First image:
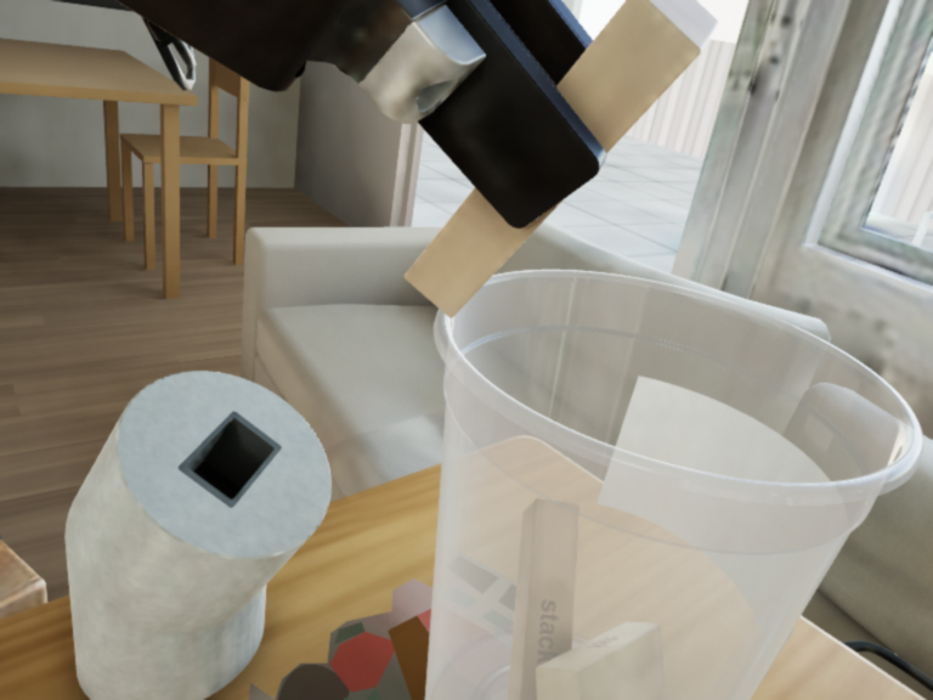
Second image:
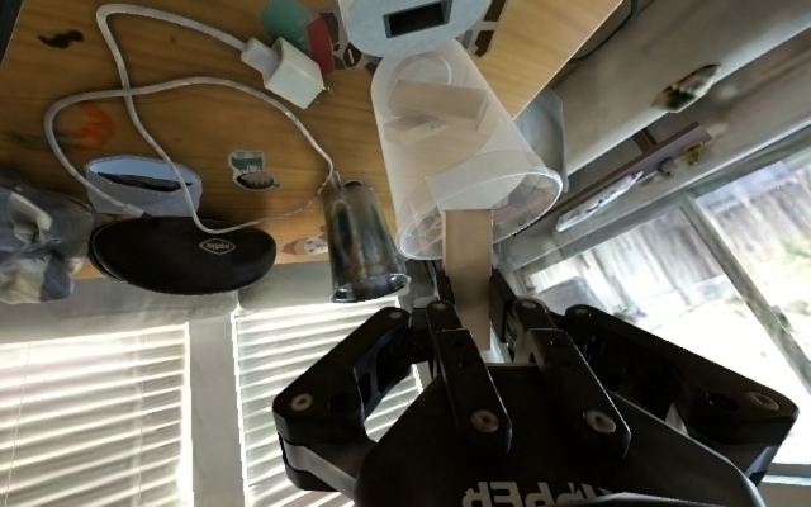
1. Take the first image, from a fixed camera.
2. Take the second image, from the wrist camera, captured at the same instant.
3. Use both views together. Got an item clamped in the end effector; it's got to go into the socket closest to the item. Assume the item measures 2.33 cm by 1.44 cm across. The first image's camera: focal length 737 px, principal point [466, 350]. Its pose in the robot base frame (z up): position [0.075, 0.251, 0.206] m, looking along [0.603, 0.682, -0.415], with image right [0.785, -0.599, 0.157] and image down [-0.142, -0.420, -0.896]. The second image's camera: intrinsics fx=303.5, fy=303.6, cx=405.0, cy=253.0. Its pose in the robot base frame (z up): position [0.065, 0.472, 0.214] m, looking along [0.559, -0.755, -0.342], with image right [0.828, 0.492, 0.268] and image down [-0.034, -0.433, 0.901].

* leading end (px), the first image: [447, 275]
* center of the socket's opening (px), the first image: [233, 457]
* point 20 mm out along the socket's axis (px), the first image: [263, 415]
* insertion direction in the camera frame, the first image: [-0.57, 0.63, 0.52]
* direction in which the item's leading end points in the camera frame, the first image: [-0.54, 0.53, 0.65]
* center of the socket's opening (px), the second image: [417, 19]
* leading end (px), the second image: [465, 209]
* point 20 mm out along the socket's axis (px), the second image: [426, 69]
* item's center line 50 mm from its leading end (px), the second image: [466, 302]
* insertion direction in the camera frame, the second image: [-0.20, -0.97, -0.15]
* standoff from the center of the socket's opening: 83.6 mm
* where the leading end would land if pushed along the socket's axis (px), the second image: [435, 33]
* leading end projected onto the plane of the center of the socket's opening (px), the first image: [288, 470]

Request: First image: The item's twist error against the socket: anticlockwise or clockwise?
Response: The twist error is clockwise.

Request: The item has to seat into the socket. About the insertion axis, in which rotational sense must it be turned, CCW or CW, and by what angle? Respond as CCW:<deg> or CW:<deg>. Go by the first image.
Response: CCW:2

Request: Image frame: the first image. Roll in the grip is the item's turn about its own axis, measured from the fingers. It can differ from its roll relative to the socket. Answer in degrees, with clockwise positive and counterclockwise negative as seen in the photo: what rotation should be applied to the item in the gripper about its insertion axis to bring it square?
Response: -2°

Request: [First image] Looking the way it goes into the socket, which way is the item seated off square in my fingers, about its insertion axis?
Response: Clockwise

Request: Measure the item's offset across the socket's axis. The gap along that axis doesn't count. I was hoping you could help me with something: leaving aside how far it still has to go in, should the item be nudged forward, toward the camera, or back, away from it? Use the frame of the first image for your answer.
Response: forward

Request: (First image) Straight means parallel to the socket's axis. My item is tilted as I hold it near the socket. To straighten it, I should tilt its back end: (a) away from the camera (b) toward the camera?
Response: a

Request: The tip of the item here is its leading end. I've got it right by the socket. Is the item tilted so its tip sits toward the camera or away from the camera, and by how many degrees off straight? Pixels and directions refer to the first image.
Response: Tip away from the camera, 10°

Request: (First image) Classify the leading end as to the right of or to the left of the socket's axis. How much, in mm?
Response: right, 14.8 mm
